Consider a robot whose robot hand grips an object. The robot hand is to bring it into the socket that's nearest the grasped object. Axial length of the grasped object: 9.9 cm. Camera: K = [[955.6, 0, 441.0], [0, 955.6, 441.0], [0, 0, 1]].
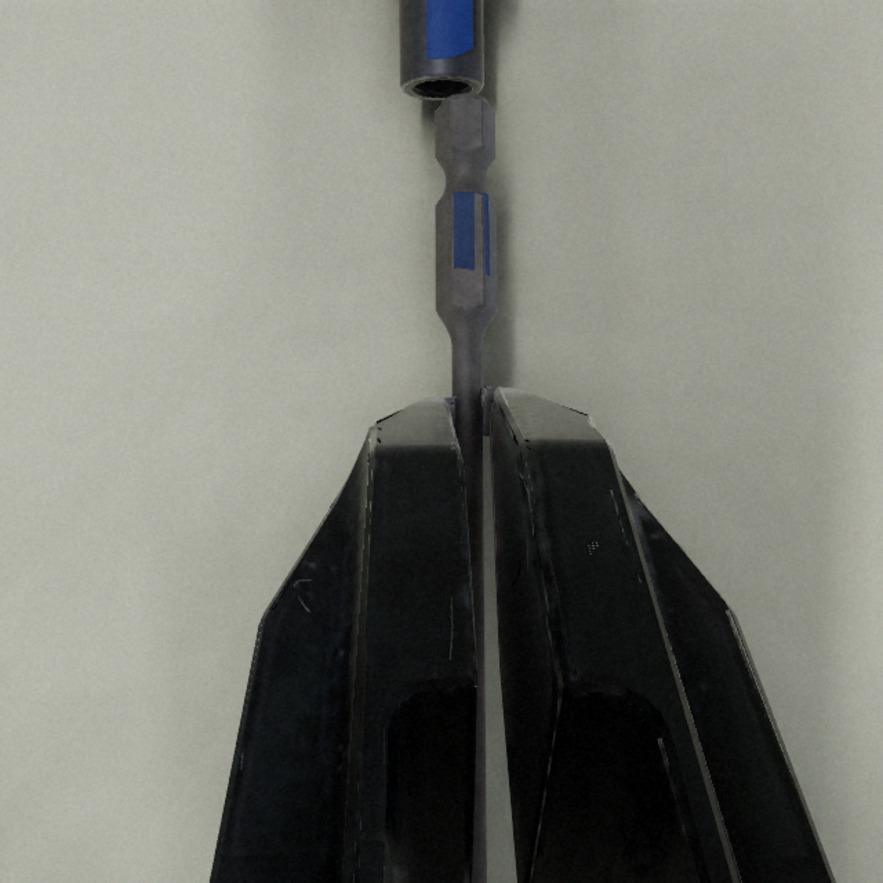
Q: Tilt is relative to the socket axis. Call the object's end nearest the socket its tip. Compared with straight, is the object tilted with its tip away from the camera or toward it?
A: It's tilted with its tip away from the camera.

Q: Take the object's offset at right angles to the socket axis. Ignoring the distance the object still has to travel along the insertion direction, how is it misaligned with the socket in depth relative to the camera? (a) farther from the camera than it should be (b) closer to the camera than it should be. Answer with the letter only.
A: b

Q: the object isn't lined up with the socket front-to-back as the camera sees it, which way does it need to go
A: back, away from the camera

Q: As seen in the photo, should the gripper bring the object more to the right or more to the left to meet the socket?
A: It should bring it more to the left.

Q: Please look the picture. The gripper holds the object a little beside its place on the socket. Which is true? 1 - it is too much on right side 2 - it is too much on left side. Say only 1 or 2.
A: 1

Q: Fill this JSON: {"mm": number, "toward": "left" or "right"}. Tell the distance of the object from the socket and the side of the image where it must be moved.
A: {"mm": 3, "toward": "left"}
